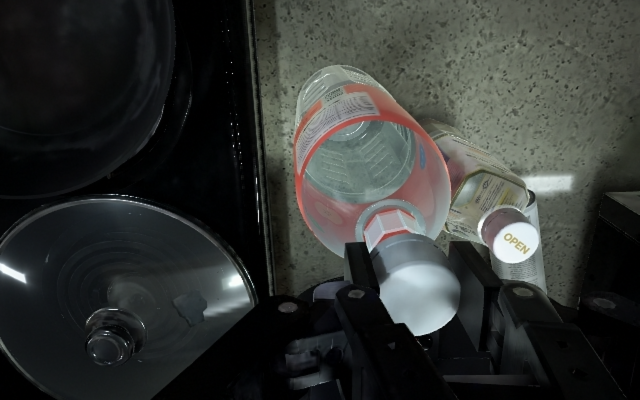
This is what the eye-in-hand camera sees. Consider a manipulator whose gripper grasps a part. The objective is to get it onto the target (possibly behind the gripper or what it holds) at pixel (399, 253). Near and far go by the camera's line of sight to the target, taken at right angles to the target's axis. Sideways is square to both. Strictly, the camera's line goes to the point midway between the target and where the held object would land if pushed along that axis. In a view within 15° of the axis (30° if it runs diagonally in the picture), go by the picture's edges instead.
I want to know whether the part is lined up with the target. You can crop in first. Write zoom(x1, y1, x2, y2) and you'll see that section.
zoom(330, 200, 490, 360)
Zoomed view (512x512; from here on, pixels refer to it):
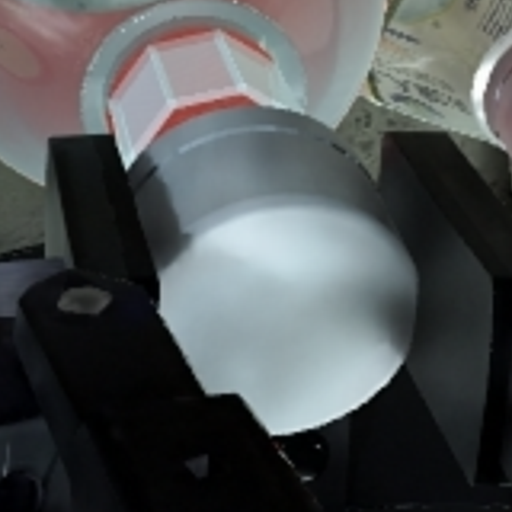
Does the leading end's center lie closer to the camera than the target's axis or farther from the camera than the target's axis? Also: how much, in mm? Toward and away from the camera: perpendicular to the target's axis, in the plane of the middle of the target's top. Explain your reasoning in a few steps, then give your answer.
Leading end at (240, 222), target at (221, 172)
Gap along the axis ≈ 21.4 mm
Pushed straight on, it lands at (206, 135)
Its miss has a component of 38.9 px closer to the camera
Scale that way ≈ 6.69 px/mm
Offset = 38.9 / 6.69 = 5.8 mm
Answer: Closer, 5.8 mm
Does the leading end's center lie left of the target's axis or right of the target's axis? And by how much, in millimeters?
0.0 mm
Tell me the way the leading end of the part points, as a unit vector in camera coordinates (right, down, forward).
[-0.04, -0.40, 0.92]
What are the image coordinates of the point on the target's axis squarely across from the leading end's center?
(256, 261)
